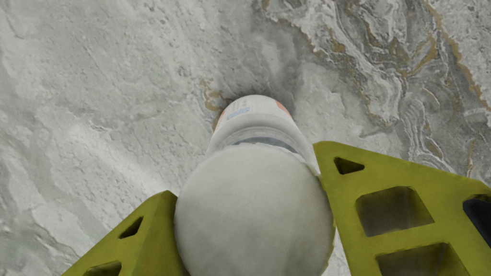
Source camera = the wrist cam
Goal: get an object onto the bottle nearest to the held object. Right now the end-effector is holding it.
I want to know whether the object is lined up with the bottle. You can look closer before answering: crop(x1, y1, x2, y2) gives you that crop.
crop(170, 26, 420, 276)
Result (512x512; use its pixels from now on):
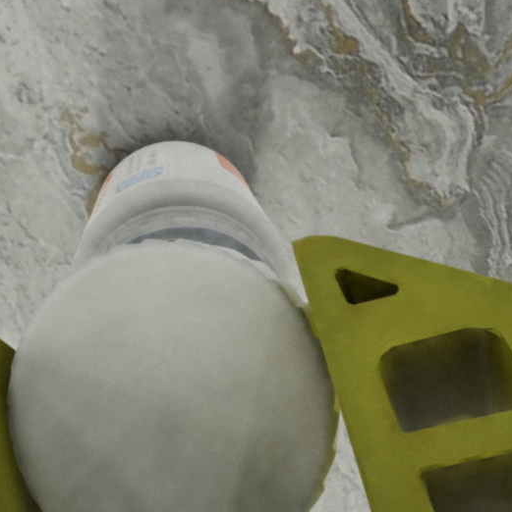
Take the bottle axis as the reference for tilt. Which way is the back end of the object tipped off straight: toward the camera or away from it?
The back end is tipped toward the camera.
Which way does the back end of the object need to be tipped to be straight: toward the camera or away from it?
The back end needs to be tipped away from the camera.
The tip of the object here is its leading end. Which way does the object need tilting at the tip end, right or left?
Left
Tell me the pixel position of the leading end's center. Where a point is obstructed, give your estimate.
x=188, y=390
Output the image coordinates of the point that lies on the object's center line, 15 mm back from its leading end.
x=161, y=408
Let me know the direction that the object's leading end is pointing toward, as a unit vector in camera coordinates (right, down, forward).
[0.26, 0.08, 0.96]
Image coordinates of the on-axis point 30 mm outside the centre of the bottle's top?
x=191, y=418
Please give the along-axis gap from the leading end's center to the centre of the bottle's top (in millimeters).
22.1 mm
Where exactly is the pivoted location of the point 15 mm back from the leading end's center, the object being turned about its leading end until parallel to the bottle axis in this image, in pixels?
x=192, y=450
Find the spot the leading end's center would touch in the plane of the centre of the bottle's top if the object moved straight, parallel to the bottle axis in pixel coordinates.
x=183, y=329
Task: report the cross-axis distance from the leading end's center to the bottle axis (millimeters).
0.2 mm
